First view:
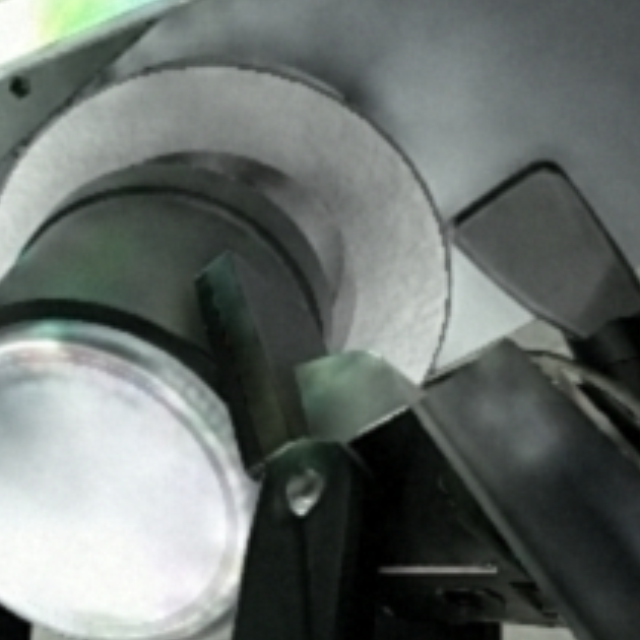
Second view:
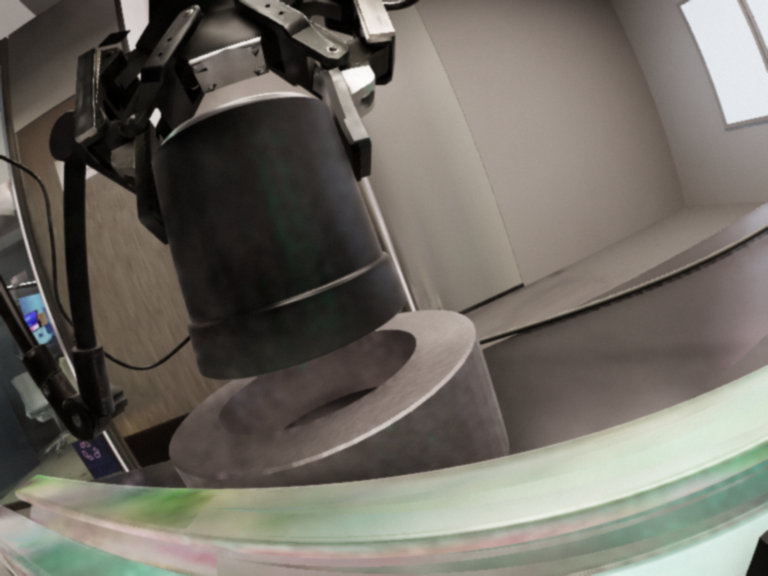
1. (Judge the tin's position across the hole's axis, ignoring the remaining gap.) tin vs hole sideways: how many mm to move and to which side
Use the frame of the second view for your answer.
2.3 mm, left
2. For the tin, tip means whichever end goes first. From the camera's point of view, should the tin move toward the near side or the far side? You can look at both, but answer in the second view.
Toward the far side.
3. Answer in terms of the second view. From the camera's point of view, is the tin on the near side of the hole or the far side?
The near side.
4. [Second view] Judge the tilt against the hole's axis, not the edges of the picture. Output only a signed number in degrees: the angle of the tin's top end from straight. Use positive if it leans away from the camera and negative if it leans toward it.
-3
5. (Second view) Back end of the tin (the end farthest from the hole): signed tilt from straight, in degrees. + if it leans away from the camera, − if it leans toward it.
-3°
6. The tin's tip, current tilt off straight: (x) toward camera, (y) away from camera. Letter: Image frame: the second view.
y
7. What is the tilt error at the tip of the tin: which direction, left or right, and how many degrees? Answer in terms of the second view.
Left, 3°
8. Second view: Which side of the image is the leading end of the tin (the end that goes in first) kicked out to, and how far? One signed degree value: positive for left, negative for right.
3°
